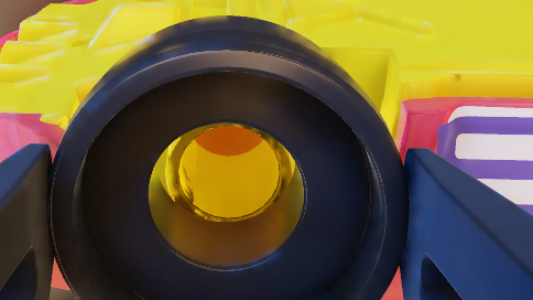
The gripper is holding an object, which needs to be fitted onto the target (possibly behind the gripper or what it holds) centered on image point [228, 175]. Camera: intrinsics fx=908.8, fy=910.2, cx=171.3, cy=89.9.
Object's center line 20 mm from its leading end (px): (226, 212)
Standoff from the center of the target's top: 3.5 mm
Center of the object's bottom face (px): (225, 156)
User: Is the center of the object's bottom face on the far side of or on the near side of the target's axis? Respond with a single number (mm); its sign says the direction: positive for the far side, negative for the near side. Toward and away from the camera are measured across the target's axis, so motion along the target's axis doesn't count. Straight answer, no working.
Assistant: -4.7
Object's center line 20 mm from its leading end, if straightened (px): (225, 217)
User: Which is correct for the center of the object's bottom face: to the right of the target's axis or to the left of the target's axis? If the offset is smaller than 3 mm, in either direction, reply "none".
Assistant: none
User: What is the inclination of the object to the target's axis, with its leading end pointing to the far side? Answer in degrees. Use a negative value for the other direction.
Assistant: +2
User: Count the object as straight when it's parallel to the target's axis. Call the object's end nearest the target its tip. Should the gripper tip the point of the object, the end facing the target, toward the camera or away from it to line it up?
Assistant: Toward the camera
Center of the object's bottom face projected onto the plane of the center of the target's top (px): (225, 147)
